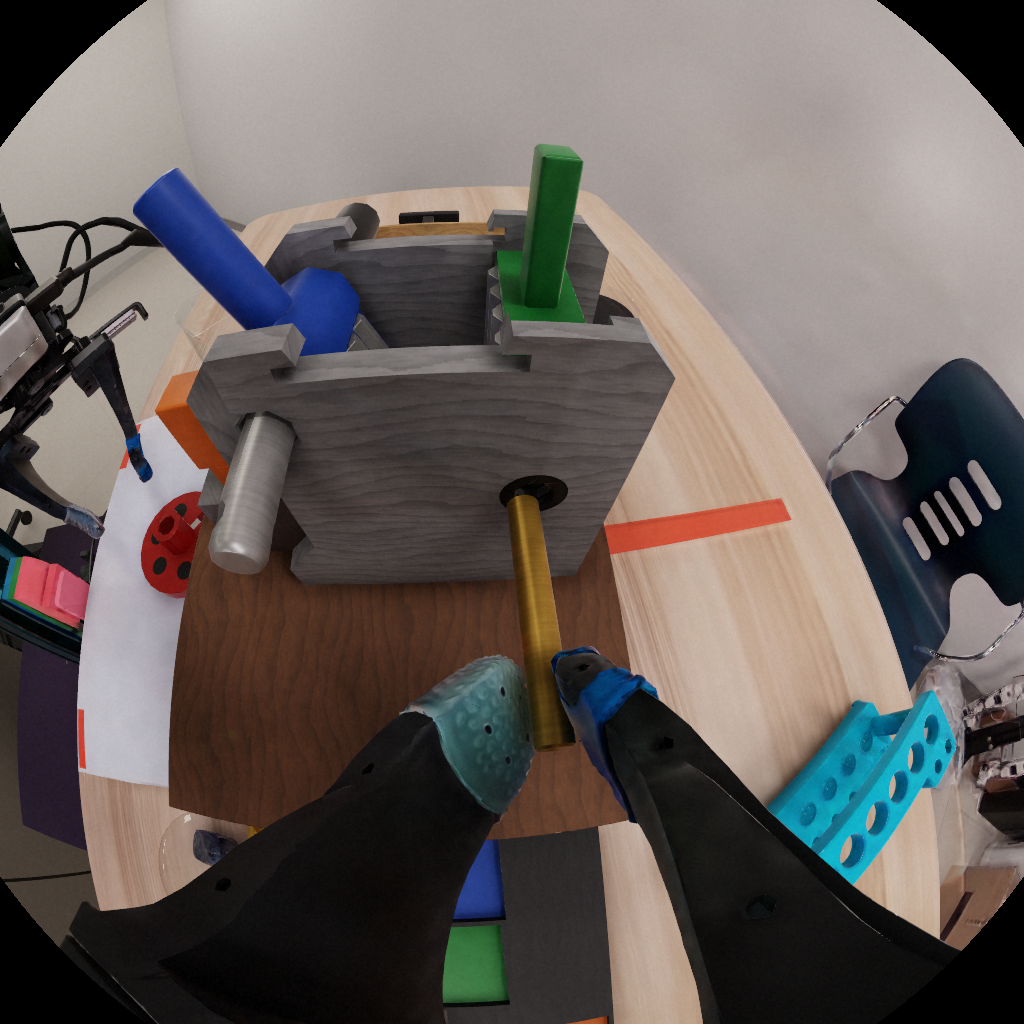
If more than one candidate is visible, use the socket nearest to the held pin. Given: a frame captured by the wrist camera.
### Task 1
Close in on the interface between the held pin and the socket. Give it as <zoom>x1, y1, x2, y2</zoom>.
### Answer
<zoom>360, 470, 580, 690</zoom>
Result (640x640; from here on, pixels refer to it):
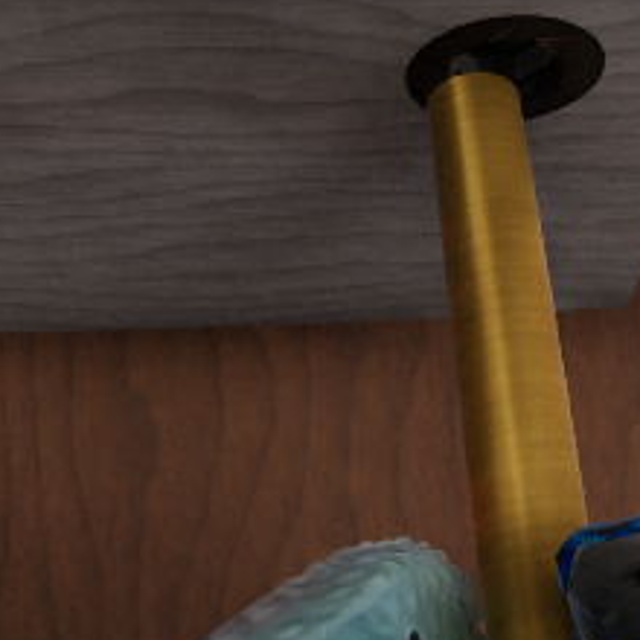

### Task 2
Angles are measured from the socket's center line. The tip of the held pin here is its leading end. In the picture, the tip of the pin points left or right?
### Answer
left

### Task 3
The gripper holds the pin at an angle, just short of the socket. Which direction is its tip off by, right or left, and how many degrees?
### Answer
Left, 2 degrees

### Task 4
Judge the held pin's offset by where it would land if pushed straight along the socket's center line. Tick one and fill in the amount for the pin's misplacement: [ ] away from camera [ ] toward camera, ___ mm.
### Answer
Toward camera, 2 mm

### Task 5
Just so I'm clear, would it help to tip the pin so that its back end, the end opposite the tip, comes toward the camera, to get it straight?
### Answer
No
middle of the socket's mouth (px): (506, 71)
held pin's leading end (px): (472, 97)
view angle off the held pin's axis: 51 deg
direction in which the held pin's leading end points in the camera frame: [-0.09, -0.79, 0.61]
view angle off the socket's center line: 58 deg

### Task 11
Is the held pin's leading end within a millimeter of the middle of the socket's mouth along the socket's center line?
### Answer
no
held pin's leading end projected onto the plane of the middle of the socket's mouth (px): (469, 63)
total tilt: 8 deg
